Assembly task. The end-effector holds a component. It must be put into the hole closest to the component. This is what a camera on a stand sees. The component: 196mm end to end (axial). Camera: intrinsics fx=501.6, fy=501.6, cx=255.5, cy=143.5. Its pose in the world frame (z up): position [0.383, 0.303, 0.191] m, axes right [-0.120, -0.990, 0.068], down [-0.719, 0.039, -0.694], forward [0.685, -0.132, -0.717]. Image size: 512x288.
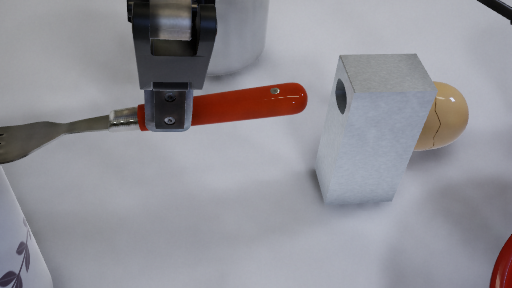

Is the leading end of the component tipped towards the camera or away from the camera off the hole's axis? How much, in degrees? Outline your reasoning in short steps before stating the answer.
If it were straight, the component would be seen about 76° from end-on
It's seen about 81° from end-on
Its back end leans 81 - 76 = 5° away from the camera, so its leading end points towards the camera
Final answer: towards, 5 deg
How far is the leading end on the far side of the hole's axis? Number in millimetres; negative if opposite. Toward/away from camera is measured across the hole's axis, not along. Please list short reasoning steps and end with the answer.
Leading end at (307, 96), hole at (340, 96)
Gap along the axis ≈ 17.4 mm
Pushed straight in, it lands at (340, 95)
Its miss has a component of 0.6 px away from the camera
Scale that way ≈ 0.58 px/mm
Offset = 0.6 / 0.58 = 1.0 mm
Final answer: 1.0
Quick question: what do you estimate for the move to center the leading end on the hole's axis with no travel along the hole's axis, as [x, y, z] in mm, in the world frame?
[-1.1, 0.0, 0.3]
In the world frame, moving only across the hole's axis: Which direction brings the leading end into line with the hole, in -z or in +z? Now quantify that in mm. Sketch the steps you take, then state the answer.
Move down in the image ≈ 0.5 mm, along [-0.66, 0.00, -0.75]
Move away from the camera ≈ -1.0 mm, along [0.75, 0.00, -0.66]
z: 0.5 × -0.75 + -1.0 × -0.66 = 0.3 mm
Final answer: +z, 0.3 mm
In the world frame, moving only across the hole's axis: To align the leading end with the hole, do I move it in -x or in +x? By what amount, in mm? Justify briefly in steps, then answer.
Move down in the image ≈ 0.5 mm, along [-0.66, 0.00, -0.75]
Move away from the camera ≈ -1.0 mm, along [0.75, 0.00, -0.66]
x: 0.5 × -0.66 + -1.0 × 0.75 = -1.1 mm
Final answer: -x, 1.1 mm
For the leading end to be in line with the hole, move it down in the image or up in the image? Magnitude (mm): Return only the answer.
down, 0.5 mm
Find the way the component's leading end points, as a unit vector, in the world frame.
[0.01, -0.99, 0.13]
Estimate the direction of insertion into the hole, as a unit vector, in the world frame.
[0.00, -1.00, 0.00]
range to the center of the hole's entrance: 26.4 cm
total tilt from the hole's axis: 7 deg
